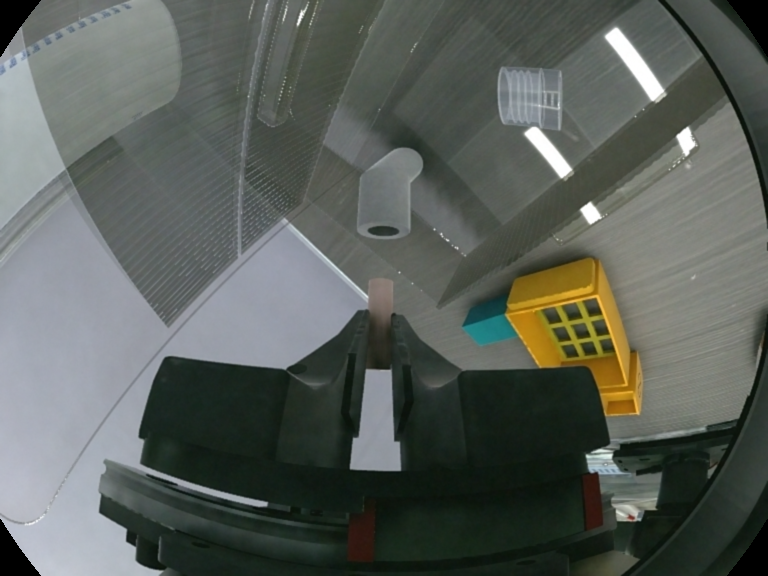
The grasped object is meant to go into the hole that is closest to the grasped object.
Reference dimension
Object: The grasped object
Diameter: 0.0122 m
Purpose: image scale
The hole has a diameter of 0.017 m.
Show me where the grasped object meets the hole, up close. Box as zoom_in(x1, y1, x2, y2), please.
zoom_in(290, 160, 480, 350)
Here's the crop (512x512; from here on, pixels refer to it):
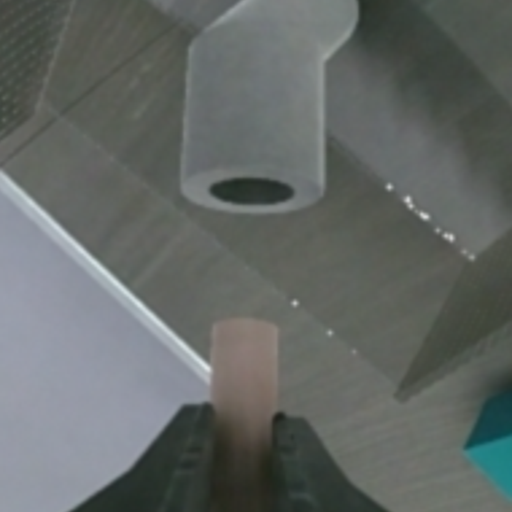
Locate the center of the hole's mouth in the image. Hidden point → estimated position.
(251, 192)
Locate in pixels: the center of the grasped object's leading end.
(245, 328)
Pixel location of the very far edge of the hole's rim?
(251, 205)
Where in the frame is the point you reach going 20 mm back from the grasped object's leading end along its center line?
(241, 433)
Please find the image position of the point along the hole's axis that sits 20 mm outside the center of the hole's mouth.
(248, 292)
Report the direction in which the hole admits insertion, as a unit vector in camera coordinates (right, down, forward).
[0.03, -0.99, 0.15]
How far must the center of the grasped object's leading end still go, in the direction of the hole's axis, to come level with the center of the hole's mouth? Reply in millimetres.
27.0 mm
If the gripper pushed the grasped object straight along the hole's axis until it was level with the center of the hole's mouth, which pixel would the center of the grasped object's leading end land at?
(249, 191)
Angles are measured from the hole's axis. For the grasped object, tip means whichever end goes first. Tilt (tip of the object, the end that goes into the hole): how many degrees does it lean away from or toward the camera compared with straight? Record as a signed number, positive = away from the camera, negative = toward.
8°
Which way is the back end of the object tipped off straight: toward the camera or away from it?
The back end is tipped toward the camera.
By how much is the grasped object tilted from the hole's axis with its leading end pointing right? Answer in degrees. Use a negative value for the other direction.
0
